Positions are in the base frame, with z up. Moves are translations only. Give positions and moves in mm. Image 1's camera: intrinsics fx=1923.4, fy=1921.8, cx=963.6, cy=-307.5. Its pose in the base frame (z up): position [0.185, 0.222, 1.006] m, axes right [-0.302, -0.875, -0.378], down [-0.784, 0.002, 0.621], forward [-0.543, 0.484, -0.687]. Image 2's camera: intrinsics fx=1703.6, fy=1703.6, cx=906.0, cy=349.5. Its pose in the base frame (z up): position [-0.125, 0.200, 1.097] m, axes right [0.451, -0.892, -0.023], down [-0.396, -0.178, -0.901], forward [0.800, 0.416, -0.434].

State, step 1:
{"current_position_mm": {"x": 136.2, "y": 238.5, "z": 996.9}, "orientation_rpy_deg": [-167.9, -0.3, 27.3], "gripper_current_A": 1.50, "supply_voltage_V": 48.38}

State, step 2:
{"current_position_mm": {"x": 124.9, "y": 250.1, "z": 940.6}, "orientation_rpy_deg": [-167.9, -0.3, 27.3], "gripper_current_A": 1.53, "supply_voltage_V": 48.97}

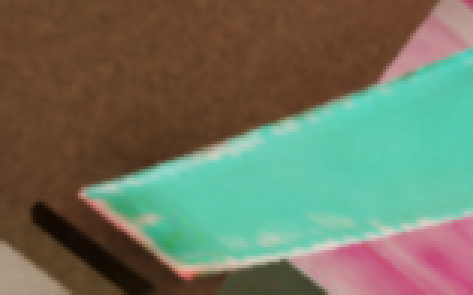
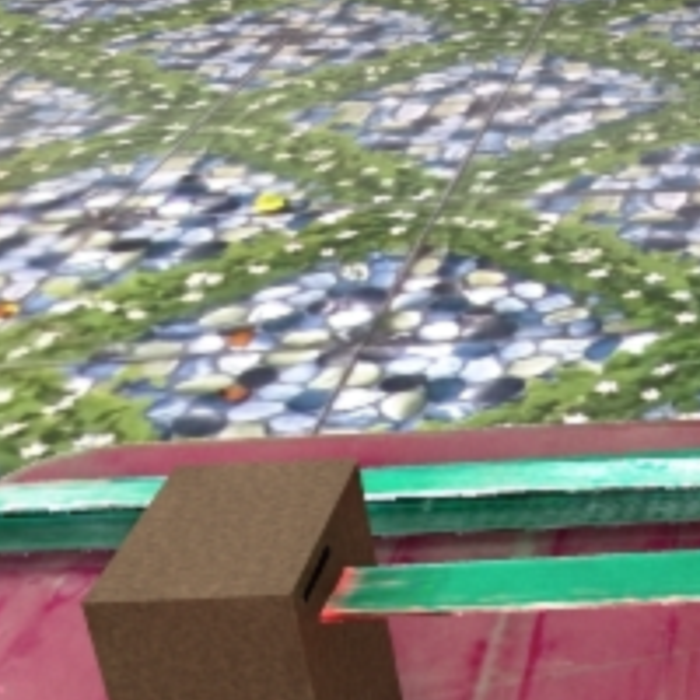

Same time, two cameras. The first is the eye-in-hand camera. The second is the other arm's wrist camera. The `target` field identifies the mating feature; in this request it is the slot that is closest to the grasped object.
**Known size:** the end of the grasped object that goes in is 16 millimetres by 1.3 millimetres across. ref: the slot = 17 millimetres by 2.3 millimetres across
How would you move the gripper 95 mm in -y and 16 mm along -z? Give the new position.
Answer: {"x": 124.9, "y": 155.1, "z": 924.6}
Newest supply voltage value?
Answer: 48.97 V
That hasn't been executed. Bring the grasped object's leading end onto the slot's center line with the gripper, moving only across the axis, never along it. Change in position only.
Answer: {"x": 1.5, "y": 0.8, "z": 3.5}
